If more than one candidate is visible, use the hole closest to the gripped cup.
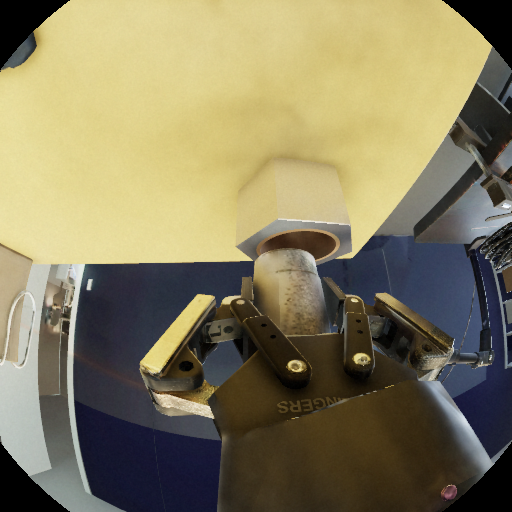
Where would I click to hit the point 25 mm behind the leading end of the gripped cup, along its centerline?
[286, 291]

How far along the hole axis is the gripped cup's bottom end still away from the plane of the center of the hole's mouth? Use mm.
6.4 mm

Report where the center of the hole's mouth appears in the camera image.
[298, 249]

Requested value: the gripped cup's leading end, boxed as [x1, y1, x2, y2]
[255, 247, 313, 271]

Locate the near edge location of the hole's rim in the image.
[298, 231]

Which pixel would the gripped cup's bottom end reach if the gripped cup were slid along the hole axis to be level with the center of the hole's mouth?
[284, 253]

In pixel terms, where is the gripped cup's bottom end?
[284, 261]

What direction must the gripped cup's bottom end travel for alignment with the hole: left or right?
right

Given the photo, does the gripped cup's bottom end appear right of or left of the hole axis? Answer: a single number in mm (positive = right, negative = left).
-11.8

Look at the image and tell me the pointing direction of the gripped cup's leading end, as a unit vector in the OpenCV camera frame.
[-0.01, -0.91, 0.42]

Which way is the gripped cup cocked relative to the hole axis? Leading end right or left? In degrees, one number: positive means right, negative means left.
-1

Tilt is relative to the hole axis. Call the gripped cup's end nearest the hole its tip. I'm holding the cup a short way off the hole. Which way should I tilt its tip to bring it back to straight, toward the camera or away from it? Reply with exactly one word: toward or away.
toward

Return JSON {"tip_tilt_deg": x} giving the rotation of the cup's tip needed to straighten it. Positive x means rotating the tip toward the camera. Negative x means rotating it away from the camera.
{"tip_tilt_deg": 3}
